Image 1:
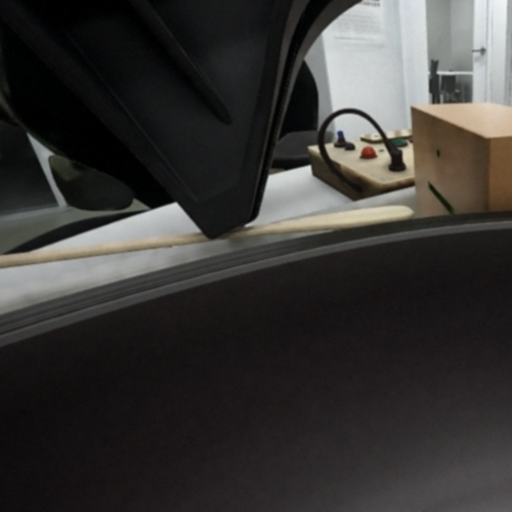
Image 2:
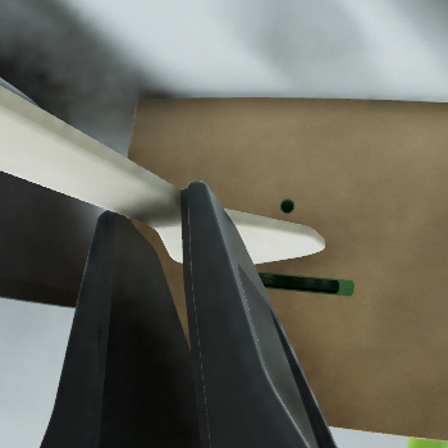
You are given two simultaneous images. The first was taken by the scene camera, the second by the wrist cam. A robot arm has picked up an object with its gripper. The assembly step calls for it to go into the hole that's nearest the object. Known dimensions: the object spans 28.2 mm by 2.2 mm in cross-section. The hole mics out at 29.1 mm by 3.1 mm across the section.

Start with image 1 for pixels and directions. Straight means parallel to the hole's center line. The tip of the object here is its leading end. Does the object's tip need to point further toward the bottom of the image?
No
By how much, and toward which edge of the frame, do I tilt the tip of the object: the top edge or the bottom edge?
2° toward the top edge
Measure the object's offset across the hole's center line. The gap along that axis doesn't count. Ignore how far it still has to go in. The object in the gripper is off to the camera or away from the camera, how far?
Away from the camera, 1 mm.
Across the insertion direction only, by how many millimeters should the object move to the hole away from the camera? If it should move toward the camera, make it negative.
-1 mm
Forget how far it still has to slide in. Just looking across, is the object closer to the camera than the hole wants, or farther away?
farther away
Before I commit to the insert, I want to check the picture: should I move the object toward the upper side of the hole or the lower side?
Move it toward the upper side in the picture.
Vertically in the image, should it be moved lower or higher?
Higher
